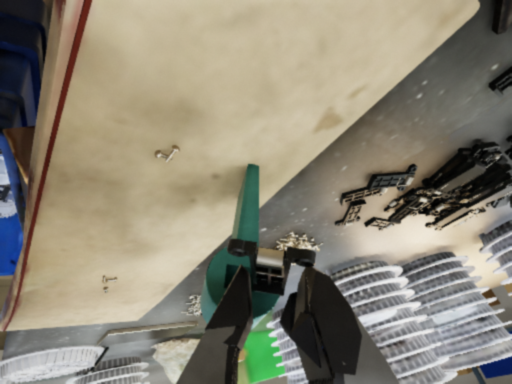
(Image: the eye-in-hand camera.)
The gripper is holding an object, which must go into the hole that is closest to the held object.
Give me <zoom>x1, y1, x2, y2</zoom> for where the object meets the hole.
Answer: <zoom>170, 190, 360, 380</zoom>
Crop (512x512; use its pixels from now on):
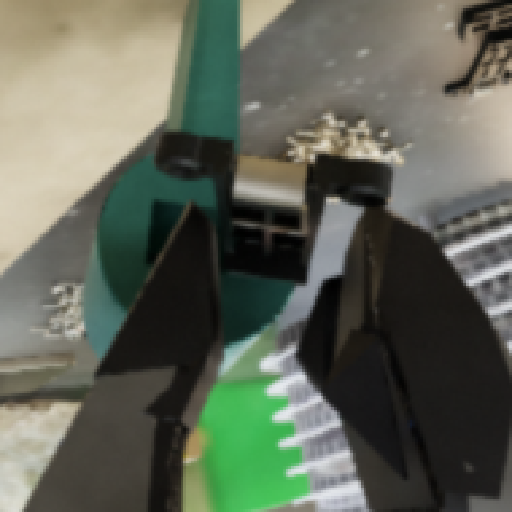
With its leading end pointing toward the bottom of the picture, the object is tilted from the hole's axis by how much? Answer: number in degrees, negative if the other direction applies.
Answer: -7
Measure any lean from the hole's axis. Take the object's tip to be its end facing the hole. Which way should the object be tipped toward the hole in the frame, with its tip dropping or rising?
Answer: dropping
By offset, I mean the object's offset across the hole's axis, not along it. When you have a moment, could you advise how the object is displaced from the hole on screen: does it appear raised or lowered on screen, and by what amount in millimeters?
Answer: Lowered, 6 mm
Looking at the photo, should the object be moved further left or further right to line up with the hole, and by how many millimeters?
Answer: Further left, 10 mm
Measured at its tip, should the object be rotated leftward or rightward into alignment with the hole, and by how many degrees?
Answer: Leftward, 14°
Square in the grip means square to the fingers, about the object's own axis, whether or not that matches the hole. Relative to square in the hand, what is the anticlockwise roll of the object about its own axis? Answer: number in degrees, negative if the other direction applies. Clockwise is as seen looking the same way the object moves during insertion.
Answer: -8
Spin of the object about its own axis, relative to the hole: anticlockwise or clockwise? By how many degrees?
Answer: 6 degrees clockwise
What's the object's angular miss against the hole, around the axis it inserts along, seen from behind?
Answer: 6 degrees clockwise
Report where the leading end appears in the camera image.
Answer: [267, 259]
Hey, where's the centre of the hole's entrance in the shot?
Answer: [202, 238]
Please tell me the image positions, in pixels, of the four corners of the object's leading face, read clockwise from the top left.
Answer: [229, 234], [310, 247], [306, 286], [222, 272]
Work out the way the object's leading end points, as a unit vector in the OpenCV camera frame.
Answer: [0.03, 0.50, 0.87]
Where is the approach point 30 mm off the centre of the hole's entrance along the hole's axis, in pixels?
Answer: [238, 171]
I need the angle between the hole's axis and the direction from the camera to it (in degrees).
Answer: 23
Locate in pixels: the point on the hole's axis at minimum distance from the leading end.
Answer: [210, 222]
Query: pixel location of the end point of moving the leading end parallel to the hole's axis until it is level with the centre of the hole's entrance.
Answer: [255, 274]
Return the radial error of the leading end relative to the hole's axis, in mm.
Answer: 12
